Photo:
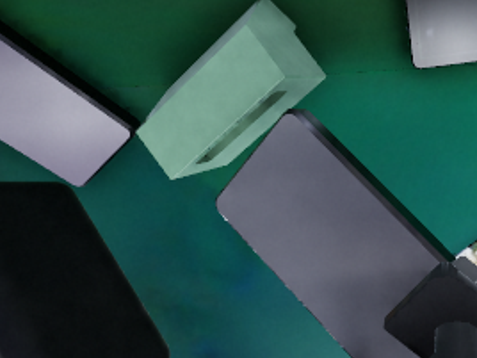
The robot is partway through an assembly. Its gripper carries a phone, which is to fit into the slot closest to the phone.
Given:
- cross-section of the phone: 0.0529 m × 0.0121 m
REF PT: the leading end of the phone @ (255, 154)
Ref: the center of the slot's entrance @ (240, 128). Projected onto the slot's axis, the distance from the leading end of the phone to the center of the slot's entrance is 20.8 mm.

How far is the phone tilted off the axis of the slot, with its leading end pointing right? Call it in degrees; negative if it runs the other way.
-6
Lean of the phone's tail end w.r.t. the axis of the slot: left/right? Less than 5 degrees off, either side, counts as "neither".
right
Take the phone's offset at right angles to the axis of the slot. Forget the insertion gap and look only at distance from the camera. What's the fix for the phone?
Move it away from the camera.
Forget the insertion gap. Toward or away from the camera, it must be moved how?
Away from the camera
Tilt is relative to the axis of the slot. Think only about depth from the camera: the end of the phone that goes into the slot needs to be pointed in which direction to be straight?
Toward the camera
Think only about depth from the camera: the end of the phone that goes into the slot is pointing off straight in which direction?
Away from the camera
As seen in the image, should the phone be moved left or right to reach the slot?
Right
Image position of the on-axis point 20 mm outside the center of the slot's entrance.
(267, 163)
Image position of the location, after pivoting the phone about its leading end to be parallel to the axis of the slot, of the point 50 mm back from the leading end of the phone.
(332, 257)
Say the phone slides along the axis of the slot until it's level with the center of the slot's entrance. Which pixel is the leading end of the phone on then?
(224, 111)
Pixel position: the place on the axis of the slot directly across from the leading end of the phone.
(268, 164)
